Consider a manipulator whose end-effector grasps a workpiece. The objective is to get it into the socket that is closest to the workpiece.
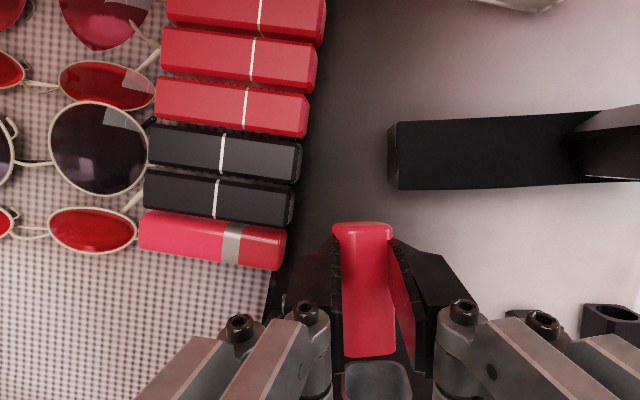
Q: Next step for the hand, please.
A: Swing the workpiece's rear end 6° toward the viewer, pivoting on its leading end. Turn it 12° clockwise, as seen from its rear end. Shift the workpiece 3.3 mm to the right. Then push it straight in.
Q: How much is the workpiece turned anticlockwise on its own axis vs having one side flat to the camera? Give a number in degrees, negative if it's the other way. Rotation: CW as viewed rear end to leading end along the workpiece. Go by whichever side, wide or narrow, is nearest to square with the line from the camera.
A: 14
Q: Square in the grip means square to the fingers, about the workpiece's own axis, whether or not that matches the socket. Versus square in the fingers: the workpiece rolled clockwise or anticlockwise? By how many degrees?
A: Anticlockwise, 10°
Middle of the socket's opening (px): (374, 381)
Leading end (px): (364, 343)
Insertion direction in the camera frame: [0.06, 0.99, 0.12]
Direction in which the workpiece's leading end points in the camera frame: [0.03, 1.00, 0.02]
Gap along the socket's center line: 15.6 mm
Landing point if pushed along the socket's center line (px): (366, 380)
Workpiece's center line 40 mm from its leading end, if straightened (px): (360, 241)
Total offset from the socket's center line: 3.3 mm
